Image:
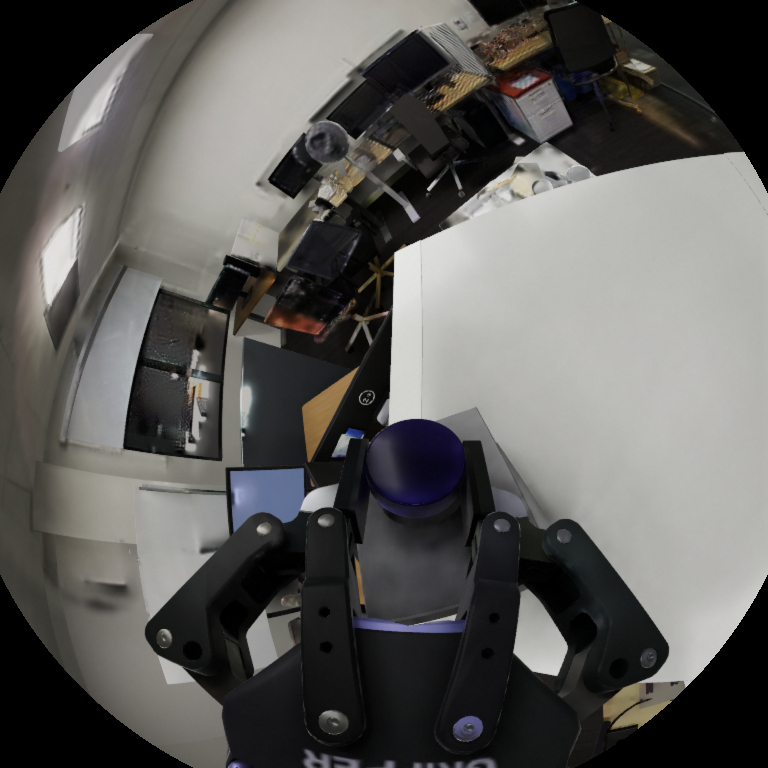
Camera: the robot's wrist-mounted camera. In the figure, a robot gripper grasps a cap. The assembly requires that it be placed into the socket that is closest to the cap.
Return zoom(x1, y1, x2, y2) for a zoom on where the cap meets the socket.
zoom(310, 430, 500, 620)
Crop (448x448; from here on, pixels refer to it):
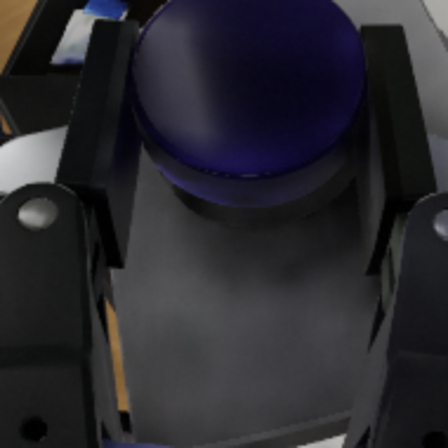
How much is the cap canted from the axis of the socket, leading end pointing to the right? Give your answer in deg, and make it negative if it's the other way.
-9.6
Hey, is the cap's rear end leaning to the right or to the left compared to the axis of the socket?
right
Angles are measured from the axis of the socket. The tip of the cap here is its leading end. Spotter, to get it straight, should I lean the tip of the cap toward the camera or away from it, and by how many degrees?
Toward the camera, 8.6°
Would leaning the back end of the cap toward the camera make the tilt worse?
Yes
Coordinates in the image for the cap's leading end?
(248, 105)
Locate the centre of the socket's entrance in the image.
(261, 127)
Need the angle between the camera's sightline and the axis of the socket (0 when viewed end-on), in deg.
31.1°
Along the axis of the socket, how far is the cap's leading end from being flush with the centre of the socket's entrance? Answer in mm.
8.9 mm
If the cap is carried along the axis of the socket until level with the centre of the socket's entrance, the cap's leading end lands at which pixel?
(257, 128)
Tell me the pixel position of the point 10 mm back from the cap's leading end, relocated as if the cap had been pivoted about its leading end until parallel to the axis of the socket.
(237, 76)
